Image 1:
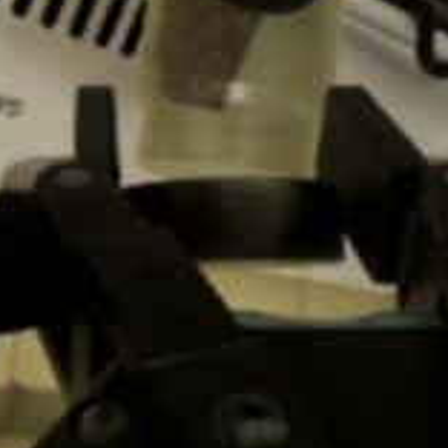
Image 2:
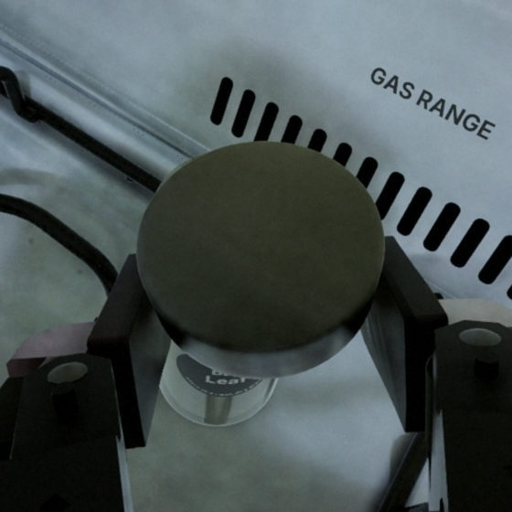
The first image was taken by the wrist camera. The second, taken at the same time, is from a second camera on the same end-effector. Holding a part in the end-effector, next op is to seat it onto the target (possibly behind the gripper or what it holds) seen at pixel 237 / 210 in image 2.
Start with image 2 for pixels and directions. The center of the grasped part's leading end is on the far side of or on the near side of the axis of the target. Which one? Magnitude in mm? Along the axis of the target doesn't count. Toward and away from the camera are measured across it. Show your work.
Image 2: leading end at (262, 270), target at (237, 210)
Image 1: leading end at (219, 192), target at (223, 177)
Let g be the gap along the axis, d the offset away from image 2's camera, and s the offset to the right in image 2
s ≈ 7.1 mm
In image 2 it looks -11.0 mm out along the axis: 0.62 g + 0.79 d - 0.04 s = -11.0
In image 1 it looks 2.9 mm out along the axis: 0.99 g + 0.12 d - 0.04 s = 2.9
Solving: g = 5.4 mm, d = -17.8 mm
So: Near side, 17.8 mm
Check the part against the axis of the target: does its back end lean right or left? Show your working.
Leading end at (262, 270)
10 mm back along its center line: (259, 244)
If it were straight, that would be at (268, 241)
The difference has a component of 8.2 px left
At about 5.52 px/mm, that's 8.2 / 5.52 = 1.5 mm
Its back end leans asin(1.5 / 10) = 9° that way, so its leading end points right
So: Left
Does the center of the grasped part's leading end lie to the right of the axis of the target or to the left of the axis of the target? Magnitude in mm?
Right, 7.1 mm
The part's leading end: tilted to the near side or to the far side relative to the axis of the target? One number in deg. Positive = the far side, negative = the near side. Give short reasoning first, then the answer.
Leading end at (262, 270)
10 mm back along its center line: (259, 244)
If it were straight, that would be at (268, 241)
The difference has a component of 3.3 px to the near side
At about 4.52 px/mm, that's 3.3 / 4.52 = 0.7 mm
Its back end leans asin(0.7 / 10) = 4° that way, so its leading end points to the far side
So: 4
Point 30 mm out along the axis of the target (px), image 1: (206, 319)
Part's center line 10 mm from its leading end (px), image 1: (222, 244)
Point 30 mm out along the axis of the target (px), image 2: (251, 108)
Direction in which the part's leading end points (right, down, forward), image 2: [0.06, 0.56, 0.83]
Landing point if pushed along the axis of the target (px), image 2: (259, 284)
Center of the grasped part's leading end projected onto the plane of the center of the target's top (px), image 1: (223, 164)
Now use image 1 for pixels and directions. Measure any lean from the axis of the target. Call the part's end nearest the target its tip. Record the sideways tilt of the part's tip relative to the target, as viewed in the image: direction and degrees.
Left, 10°
